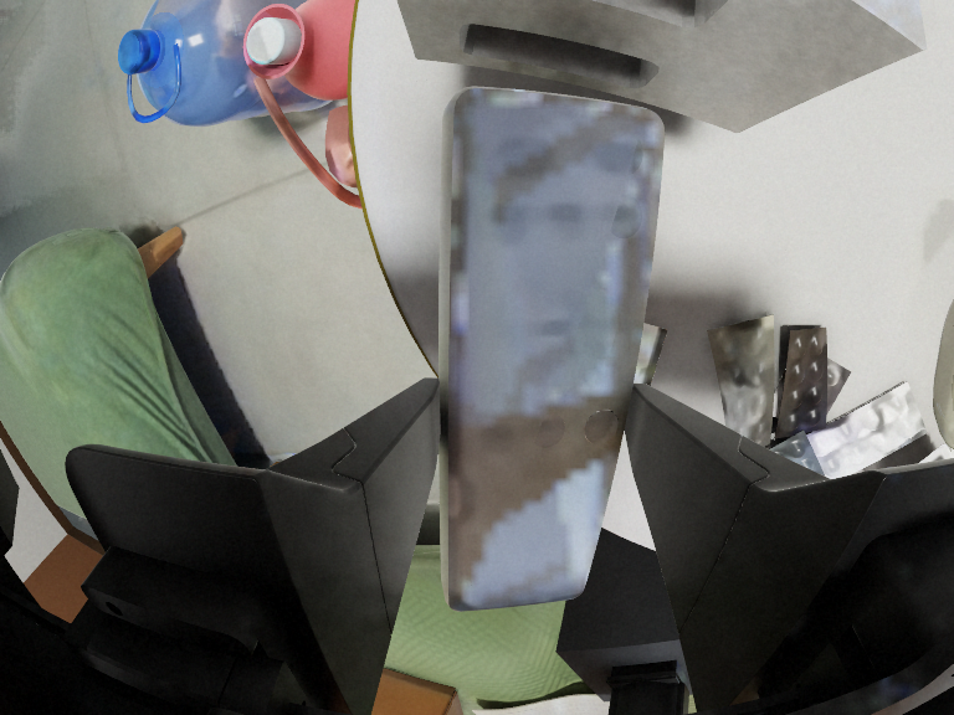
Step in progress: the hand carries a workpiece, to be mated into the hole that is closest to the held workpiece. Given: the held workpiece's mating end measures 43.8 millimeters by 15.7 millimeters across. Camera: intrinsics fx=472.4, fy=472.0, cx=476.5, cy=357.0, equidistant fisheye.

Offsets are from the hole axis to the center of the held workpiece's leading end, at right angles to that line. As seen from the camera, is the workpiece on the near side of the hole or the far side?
near

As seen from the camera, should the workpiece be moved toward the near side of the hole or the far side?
far

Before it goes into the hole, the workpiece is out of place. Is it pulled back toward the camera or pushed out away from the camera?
Pulled back

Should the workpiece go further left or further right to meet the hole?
left

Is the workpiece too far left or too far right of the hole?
right

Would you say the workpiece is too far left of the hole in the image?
No

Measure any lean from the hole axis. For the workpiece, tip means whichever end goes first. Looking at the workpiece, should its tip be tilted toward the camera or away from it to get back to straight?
away

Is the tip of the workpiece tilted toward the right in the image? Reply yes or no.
no

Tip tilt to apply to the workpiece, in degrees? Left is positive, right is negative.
-6.3°

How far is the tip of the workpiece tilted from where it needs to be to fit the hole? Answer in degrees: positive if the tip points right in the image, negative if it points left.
-6.3°
